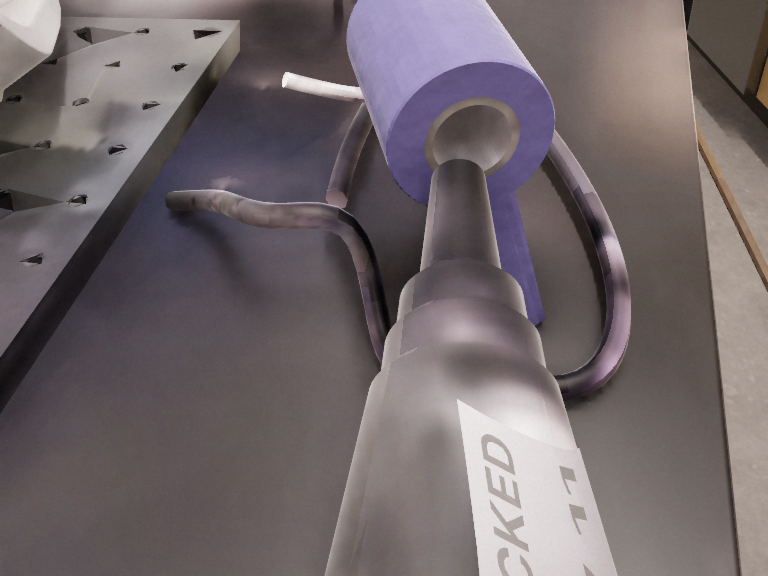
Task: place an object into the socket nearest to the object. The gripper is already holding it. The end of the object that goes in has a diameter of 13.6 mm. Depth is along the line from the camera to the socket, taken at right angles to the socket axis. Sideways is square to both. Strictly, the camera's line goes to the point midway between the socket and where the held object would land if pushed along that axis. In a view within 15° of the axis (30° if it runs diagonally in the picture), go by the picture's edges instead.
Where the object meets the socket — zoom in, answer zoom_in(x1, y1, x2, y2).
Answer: zoom_in(180, 0, 610, 430)
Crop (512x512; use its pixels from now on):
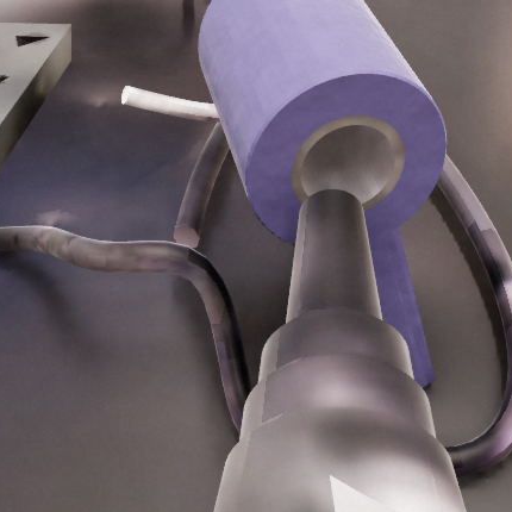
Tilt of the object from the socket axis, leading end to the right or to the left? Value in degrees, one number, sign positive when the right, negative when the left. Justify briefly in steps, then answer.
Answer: Leading end at (331, 213)
30 mm back along its center line: (334, 363)
If it were straight, that would be at (390, 342)
The difference has a component of 59.9 px to the left
At about 7.48 px/mm, that's 59.9 / 7.48 = 8.0 mm
Its tail end leans asin(8.0 / 30) = 15° that way, so its leading end points to the right
Final answer: 15
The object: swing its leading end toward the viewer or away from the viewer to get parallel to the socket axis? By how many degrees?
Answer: 0°
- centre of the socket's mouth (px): (348, 168)
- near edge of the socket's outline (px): (330, 131)
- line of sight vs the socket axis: 37°
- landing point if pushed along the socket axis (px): (317, 183)
